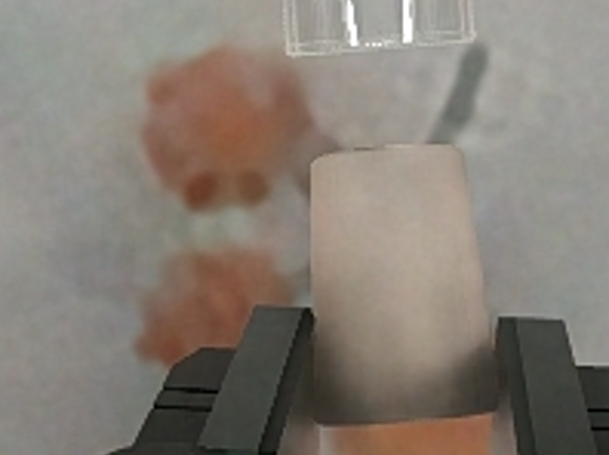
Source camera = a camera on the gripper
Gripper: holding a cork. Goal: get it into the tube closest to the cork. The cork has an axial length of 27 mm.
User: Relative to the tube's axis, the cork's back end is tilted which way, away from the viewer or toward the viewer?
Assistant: toward

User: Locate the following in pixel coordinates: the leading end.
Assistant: (387, 154)

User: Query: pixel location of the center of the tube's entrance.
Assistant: (380, 48)

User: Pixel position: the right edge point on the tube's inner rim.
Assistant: (464, 41)

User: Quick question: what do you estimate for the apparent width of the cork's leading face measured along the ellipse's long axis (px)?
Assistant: 154

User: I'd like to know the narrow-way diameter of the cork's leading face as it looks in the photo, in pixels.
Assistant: 18

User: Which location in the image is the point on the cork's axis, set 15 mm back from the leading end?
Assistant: (398, 299)

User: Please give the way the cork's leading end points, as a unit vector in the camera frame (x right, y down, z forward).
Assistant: [-0.08, -0.98, 0.16]

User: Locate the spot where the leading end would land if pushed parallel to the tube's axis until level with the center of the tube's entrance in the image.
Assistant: (378, 48)

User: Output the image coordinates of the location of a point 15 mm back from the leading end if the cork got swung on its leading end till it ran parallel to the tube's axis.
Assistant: (399, 296)

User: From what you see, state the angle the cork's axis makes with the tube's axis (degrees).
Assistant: 11
